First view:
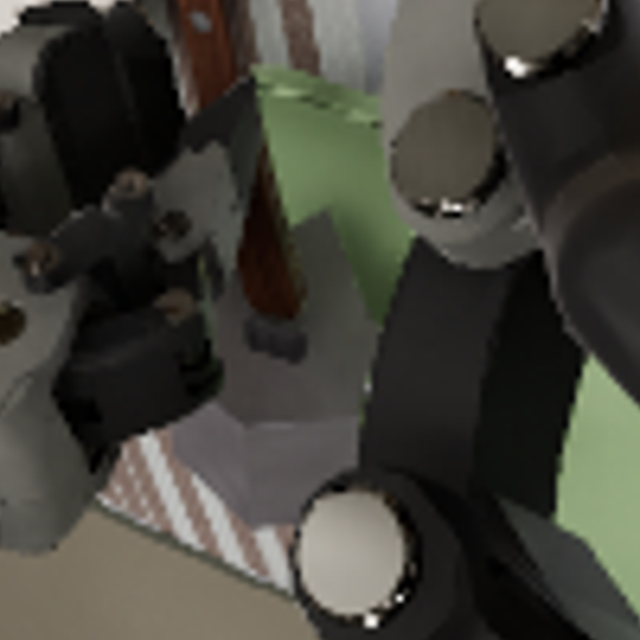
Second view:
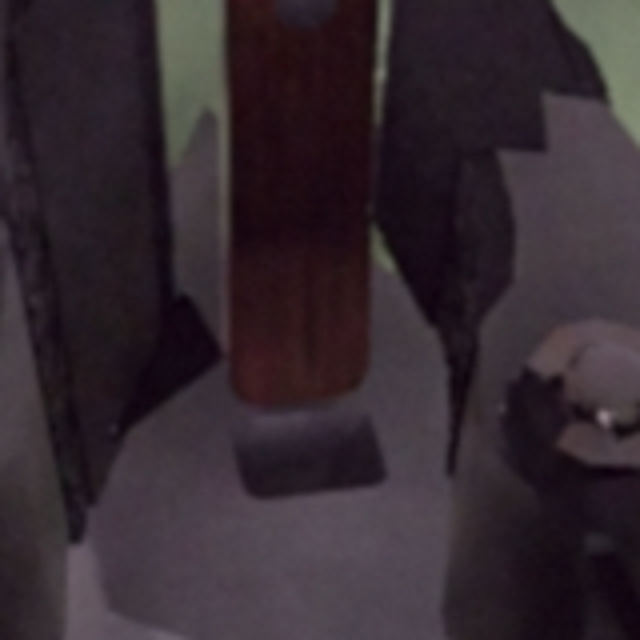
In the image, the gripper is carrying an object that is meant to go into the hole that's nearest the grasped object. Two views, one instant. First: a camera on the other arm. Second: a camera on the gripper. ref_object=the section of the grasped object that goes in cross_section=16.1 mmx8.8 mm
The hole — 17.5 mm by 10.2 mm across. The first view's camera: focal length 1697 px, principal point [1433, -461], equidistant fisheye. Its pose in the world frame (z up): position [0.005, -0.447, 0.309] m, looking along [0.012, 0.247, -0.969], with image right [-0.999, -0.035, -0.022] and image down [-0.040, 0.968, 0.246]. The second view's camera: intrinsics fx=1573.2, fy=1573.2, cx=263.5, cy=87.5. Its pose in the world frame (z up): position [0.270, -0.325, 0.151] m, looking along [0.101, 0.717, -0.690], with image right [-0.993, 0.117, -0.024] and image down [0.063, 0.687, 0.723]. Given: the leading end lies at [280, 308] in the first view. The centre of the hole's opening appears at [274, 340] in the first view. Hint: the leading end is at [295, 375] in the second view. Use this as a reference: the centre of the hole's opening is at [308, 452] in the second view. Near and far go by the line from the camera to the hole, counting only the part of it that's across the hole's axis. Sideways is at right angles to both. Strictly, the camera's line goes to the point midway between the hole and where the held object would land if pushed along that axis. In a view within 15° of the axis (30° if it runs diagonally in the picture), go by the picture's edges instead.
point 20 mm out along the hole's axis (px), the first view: [272, 288]
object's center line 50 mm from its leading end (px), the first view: [240, 149]
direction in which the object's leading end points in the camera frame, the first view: [-0.14, 0.96, 0.24]
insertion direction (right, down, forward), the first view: [-0.37, 0.90, 0.24]
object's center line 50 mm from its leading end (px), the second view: [296, 68]
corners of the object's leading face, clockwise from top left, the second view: [232, 352], [347, 338], [360, 399], [242, 414]
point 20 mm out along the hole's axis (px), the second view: [356, 356]
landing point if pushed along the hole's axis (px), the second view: [286, 395]
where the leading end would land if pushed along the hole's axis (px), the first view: [280, 319]

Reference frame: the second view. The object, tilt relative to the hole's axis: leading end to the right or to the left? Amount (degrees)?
right, 13.1°

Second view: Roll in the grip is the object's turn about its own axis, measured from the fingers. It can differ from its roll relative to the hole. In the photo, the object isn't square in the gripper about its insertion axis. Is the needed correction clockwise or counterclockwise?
Clockwise

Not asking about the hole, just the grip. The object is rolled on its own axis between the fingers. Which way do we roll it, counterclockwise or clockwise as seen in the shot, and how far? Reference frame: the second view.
Clockwise, 9.2°

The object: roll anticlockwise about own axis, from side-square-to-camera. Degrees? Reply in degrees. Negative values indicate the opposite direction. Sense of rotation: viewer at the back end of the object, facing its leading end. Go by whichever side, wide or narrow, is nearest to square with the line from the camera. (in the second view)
9.1

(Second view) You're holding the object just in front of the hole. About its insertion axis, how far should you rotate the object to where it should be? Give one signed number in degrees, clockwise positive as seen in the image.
-6.5°

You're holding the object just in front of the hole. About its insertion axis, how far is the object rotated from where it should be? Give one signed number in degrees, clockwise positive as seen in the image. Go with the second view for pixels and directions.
+6.5°

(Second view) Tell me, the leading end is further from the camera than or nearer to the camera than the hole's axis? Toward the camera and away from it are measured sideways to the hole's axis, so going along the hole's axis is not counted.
further

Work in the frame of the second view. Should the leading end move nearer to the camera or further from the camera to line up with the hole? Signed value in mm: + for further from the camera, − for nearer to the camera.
-5.7
